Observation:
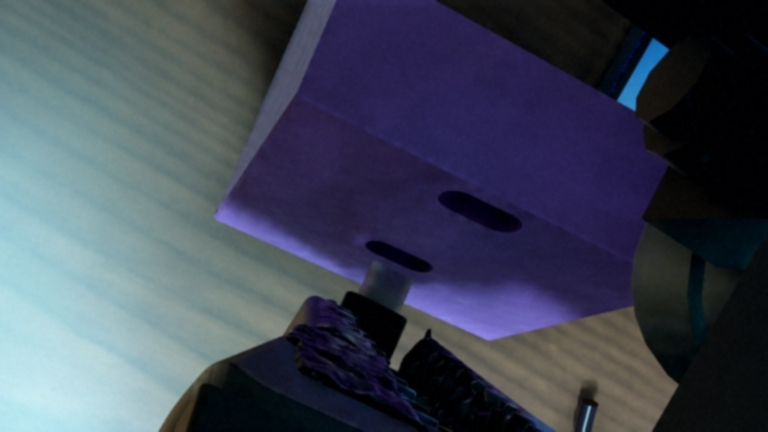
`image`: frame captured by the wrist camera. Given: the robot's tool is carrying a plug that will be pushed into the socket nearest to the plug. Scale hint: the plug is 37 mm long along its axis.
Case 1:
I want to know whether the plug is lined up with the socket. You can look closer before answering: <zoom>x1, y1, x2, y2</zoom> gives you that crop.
<zoom>310, 180, 490, 360</zoom>
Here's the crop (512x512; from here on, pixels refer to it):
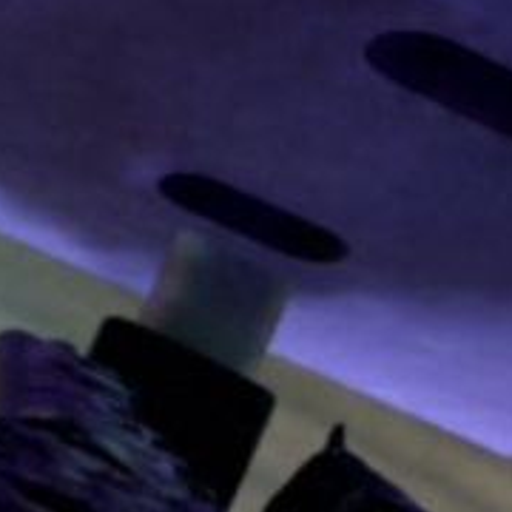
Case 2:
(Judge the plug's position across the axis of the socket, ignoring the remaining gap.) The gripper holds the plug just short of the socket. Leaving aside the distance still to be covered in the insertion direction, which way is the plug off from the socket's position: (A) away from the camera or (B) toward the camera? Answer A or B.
B
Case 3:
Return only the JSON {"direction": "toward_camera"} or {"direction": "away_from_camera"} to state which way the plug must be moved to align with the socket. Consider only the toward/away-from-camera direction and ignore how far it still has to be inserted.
{"direction": "away_from_camera"}
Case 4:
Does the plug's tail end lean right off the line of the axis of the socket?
No
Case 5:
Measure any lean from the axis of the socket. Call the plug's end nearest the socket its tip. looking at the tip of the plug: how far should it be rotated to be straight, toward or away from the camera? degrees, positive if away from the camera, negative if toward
+8°
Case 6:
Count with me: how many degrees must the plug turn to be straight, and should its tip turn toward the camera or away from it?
8 degrees, away from the camera.
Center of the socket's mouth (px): [253, 218]
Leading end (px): [237, 259]
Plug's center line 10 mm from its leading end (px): [169, 406]
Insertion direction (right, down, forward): [0.31, -0.87, 0.38]
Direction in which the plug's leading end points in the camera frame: [0.41, -0.88, 0.24]
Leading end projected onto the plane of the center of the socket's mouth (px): [255, 206]
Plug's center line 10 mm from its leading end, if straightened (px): [186, 408]
